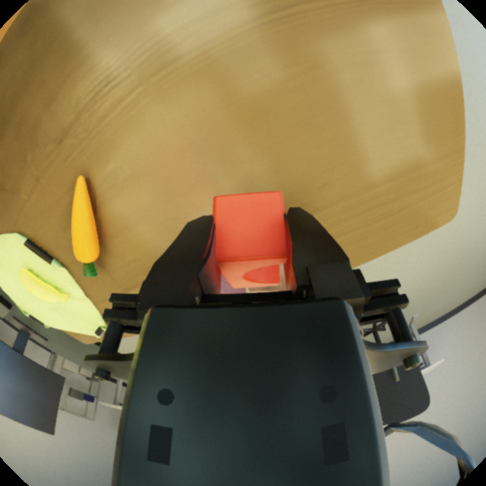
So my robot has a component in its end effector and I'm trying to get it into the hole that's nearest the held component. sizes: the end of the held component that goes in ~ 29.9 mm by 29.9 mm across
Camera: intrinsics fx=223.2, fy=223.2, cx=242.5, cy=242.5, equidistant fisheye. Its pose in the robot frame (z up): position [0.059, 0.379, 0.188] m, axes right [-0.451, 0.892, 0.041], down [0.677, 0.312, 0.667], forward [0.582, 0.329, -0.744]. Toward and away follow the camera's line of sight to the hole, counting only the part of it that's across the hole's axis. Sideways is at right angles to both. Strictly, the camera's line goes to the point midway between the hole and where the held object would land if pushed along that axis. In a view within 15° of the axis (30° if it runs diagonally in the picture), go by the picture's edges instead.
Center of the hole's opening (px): [271, 268]
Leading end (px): [254, 264]
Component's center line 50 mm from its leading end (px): [248, 232]
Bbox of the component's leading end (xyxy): [230, 241, 279, 288]
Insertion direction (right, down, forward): [-0.05, 0.41, 0.91]
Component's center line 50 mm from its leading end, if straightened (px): [266, 226]
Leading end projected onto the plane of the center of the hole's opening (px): [251, 273]

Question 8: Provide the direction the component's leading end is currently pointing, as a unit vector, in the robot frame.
[0.74, 0.51, -0.44]

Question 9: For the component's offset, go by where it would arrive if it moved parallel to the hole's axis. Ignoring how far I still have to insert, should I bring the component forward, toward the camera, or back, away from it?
I should bring it back.

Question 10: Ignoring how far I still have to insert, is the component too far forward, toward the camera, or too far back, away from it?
It's too far forward.

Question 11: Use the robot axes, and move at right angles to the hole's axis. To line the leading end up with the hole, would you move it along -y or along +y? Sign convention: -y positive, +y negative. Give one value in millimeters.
-12.4

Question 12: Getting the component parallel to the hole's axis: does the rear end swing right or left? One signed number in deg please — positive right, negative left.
7

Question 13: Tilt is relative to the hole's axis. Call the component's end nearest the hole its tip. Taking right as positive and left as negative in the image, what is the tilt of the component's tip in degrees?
7°

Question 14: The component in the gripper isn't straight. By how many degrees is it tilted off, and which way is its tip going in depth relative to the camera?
6°, tip away from the camera

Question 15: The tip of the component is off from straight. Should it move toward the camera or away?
toward

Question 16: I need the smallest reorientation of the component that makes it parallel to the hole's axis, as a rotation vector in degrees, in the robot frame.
[-2, -4, -8]
